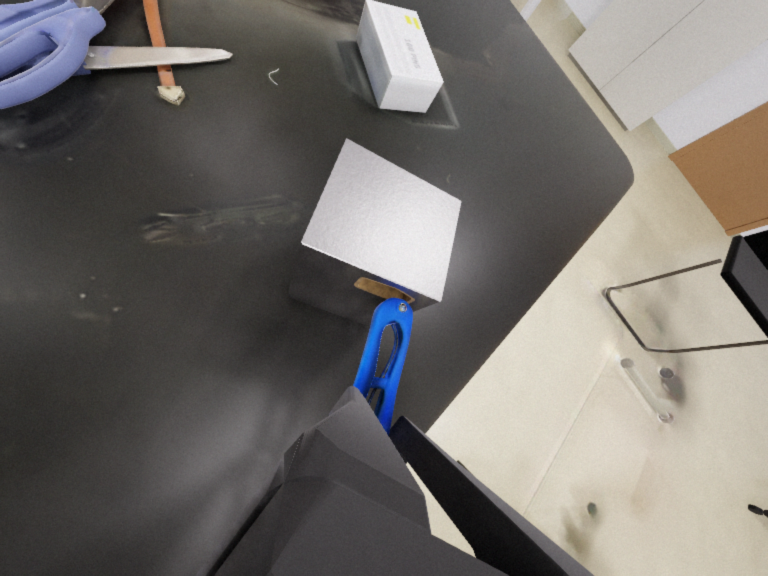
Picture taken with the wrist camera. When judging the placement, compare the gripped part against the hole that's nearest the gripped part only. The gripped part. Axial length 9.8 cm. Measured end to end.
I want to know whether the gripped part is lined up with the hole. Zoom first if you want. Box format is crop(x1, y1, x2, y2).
crop(320, 280, 490, 450)
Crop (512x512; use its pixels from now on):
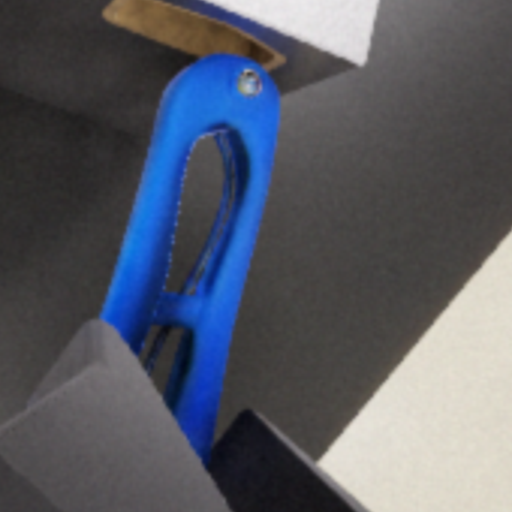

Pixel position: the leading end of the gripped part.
[235, 60]

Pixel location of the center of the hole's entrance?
[196, 35]

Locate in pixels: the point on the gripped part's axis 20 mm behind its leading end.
[202, 186]

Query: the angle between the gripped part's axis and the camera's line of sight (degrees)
72.0

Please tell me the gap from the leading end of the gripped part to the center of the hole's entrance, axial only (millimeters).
1.3

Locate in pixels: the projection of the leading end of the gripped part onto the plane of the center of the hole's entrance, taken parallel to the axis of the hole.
[238, 52]

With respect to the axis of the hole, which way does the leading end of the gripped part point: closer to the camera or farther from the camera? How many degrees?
1.5° closer

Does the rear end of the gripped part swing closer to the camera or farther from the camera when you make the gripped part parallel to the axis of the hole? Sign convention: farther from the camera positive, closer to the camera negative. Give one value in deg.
-1.5

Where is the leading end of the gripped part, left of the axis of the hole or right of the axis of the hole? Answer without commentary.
Right

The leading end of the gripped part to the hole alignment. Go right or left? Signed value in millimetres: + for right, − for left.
-6.8
